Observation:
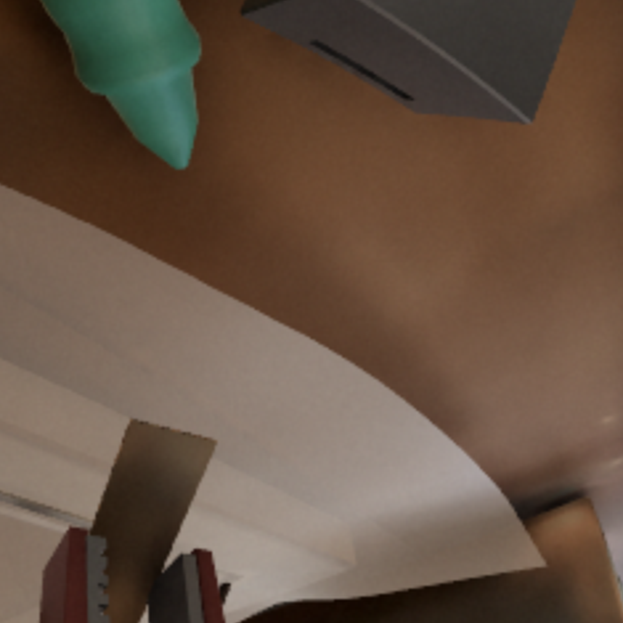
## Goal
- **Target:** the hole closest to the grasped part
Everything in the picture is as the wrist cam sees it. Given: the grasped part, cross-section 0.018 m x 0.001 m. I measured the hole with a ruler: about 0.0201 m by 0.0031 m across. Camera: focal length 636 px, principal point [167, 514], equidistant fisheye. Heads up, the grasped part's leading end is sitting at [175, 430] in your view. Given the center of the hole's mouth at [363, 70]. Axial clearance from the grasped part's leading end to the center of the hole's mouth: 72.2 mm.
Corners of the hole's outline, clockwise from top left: [307, 42], [316, 40], [415, 99], [404, 99]
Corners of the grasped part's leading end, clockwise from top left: [130, 418], [216, 440], [217, 442], [131, 420]
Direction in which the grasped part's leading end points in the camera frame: [0.35, -0.83, -0.43]
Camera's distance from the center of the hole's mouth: 11.0 cm
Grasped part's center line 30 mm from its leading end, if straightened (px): [125, 557]
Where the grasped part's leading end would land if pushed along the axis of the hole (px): [319, 69]
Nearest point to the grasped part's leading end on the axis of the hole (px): [202, 460]

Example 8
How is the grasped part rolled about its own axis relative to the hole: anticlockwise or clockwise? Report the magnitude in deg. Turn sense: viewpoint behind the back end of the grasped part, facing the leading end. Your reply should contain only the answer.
Anticlockwise, 3°

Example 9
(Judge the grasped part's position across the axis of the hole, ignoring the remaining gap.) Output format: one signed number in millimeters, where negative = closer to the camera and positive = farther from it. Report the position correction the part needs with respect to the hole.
-9.4

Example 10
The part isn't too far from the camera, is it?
Yes, it is.

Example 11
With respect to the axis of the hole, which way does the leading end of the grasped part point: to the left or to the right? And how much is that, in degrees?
0°
